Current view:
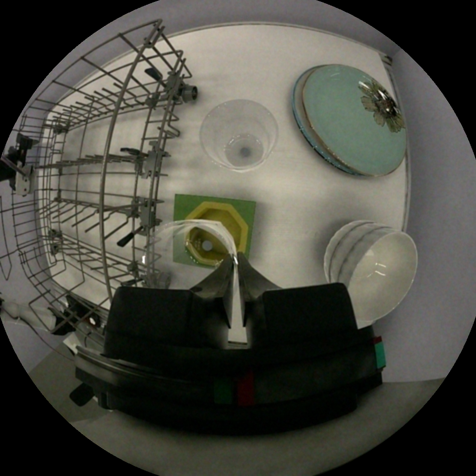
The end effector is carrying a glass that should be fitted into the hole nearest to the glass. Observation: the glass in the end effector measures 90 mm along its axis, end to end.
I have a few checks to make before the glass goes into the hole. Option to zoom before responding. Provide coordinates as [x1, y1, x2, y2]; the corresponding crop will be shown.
[140, 190, 270, 320]
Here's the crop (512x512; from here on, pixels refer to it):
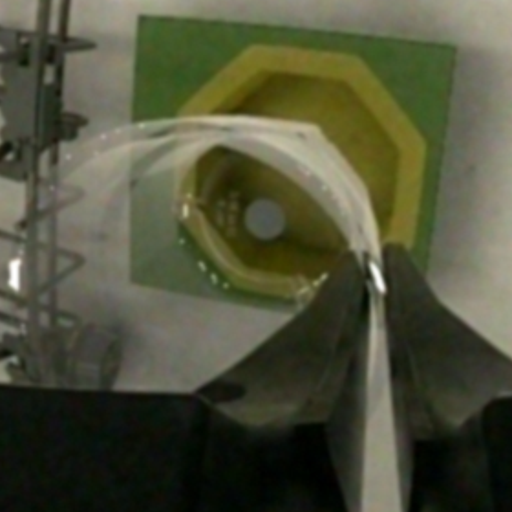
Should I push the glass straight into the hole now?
Not yet. Tilt the glass's back end 5° to the left, pivoting on its leading end. Shift the glass 5.9 mm to the right and 9.9 mm toward the top of the picture. Then guide it straight in.
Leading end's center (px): [268, 214]
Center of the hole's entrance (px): [292, 178]
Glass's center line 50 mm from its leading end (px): [231, 265]
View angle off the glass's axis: 19°
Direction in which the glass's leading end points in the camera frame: [0.03, -0.22, 0.97]
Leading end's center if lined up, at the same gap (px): [285, 184]
